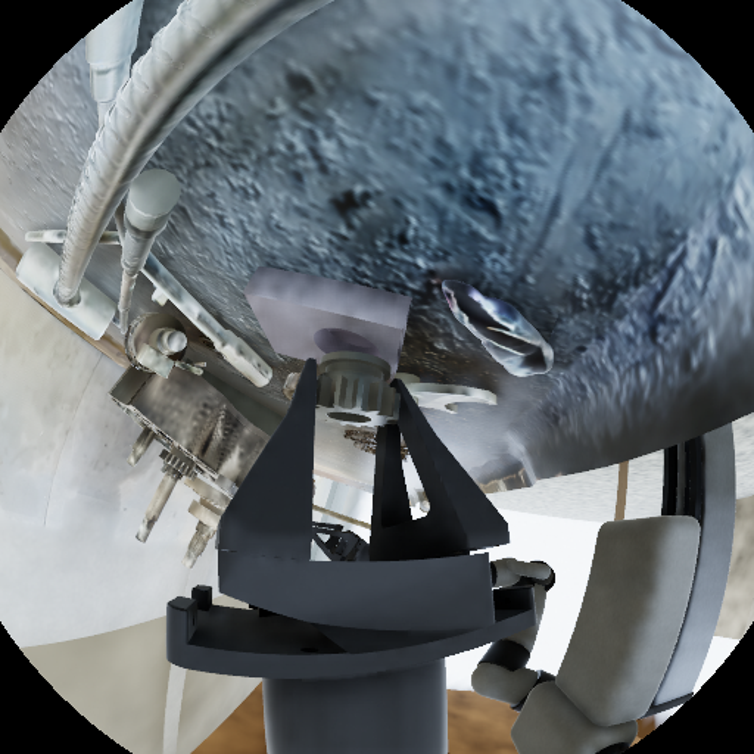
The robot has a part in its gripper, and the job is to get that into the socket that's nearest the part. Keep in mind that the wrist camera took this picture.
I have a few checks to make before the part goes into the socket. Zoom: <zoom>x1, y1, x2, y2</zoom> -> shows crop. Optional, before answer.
<zoom>270, 290, 470, 490</zoom>
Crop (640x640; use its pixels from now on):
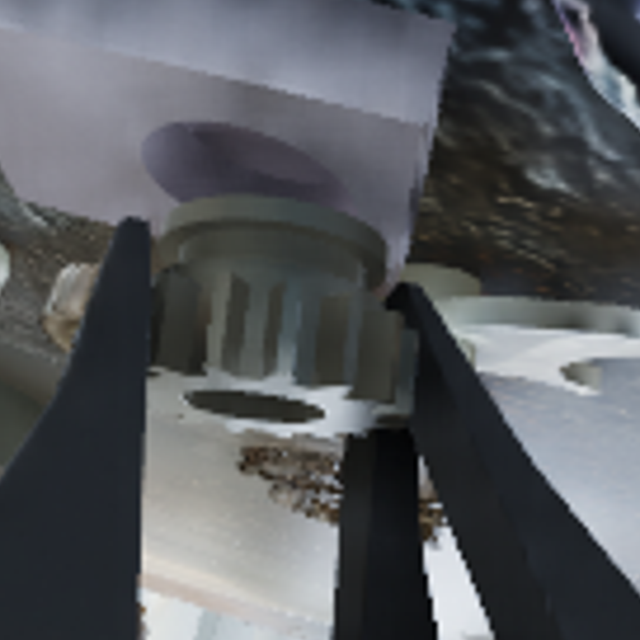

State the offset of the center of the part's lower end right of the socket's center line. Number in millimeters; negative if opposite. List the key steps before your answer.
Leading end at (274, 242), socket at (246, 186)
Gap along the axis ≈ 7.9 mm
Pushed straight in, it lands at (292, 191)
Its miss has a component of 44.4 px right
Scale that way ≈ 7.39 px/mm
Offset = 44.4 / 7.39 = 6.0 mm
Final answer: 6.0

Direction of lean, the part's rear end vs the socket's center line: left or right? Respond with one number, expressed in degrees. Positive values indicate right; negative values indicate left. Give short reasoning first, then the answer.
Leading end at (274, 242)
20 mm back along its center line: (255, 392)
If it were straight, that would be at (226, 383)
The difference has a component of 30.5 px right
At about 8.07 px/mm, that's 30.5 / 8.07 = 3.8 mm
Its rear end leans asin(3.8 / 20) = 11° that way, so its leading end points left
Final answer: 11

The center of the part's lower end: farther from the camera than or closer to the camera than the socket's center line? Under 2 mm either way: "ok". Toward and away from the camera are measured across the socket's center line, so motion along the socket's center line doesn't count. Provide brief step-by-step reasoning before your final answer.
Leading end at (274, 242), socket at (246, 186)
Gap along the axis ≈ 7.9 mm
Pushed straight in, it lands at (292, 191)
Its miss has a component of 11.0 px closer to the camera
Scale that way ≈ 3.3 px/mm
Offset = 11.0 / 3.3 = 3.3 mm
Final answer: Closer

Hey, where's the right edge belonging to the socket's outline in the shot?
(353, 224)

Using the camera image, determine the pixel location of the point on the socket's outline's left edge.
(141, 149)

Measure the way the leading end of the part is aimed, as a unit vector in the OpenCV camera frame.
[0.10, -0.94, 0.33]

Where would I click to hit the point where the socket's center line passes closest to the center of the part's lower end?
(228, 237)

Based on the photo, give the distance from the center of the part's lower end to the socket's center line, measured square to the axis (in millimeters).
6.9 mm
